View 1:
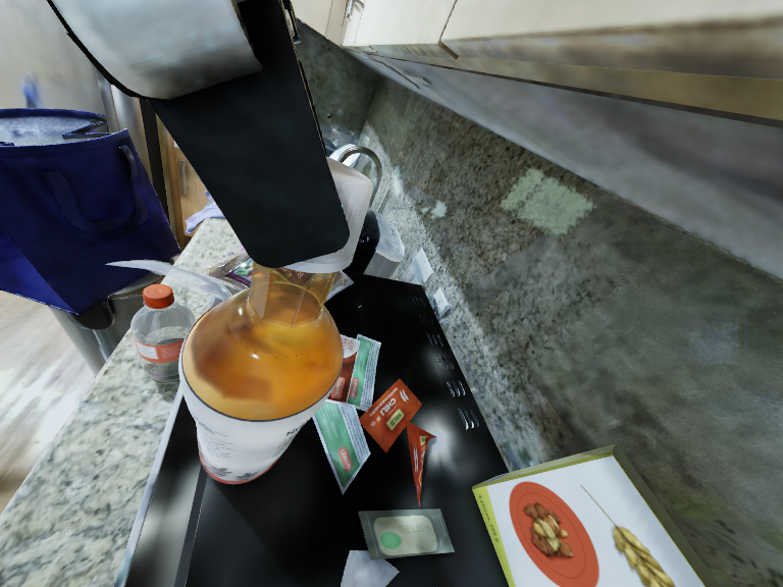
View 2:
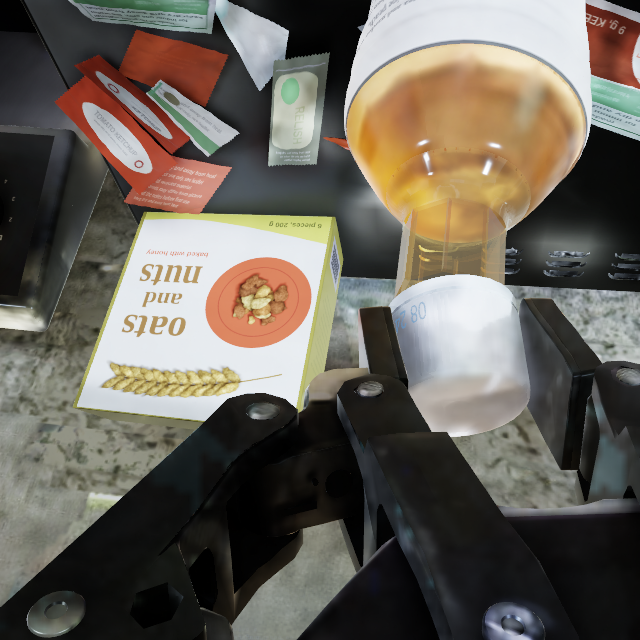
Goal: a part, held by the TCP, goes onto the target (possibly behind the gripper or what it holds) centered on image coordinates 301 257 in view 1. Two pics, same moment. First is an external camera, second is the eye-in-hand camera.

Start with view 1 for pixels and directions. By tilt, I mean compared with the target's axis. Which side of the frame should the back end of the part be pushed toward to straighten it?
Right

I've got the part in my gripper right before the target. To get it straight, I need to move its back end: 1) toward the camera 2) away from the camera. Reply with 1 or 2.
1

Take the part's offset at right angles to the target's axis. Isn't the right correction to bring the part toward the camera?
Yes

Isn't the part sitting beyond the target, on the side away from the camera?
Yes

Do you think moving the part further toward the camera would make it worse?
No
